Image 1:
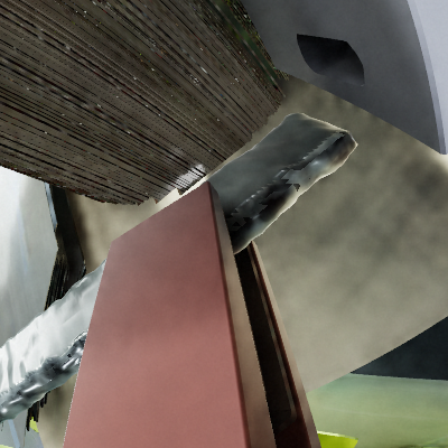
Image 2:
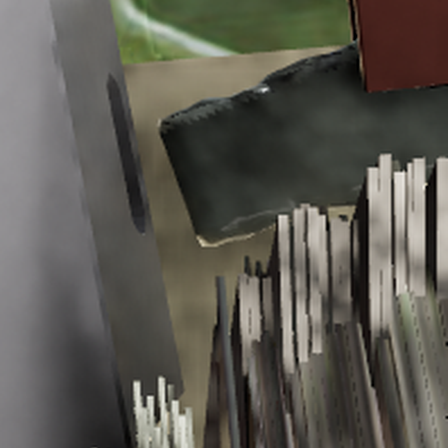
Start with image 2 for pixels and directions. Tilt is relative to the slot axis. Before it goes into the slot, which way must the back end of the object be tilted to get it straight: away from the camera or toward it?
The back end must be tilted 4° toward the camera.
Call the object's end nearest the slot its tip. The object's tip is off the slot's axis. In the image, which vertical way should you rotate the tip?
Up
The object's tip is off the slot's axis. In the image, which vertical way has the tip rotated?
Down
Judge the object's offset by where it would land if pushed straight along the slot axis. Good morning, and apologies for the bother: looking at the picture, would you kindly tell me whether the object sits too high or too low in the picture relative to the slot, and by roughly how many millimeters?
Too low, by 5.9 mm
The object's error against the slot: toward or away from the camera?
Away
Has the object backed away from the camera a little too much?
Yes
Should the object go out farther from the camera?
No
